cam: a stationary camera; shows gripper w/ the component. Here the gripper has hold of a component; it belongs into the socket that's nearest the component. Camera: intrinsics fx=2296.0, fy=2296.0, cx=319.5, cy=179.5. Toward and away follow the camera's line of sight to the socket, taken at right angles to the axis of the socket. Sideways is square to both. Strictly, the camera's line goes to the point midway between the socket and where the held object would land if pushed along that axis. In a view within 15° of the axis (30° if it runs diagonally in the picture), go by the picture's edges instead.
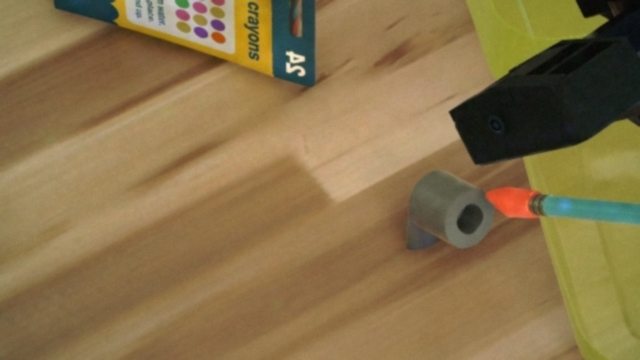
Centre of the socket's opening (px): [470, 219]
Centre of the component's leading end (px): [492, 200]
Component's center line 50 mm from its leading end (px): [588, 209]
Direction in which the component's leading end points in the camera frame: [-0.61, -0.06, 0.79]
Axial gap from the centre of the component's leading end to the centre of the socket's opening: 6.3 mm
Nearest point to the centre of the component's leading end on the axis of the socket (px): [480, 224]
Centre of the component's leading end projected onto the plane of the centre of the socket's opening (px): [482, 194]
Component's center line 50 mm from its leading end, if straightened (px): [581, 247]
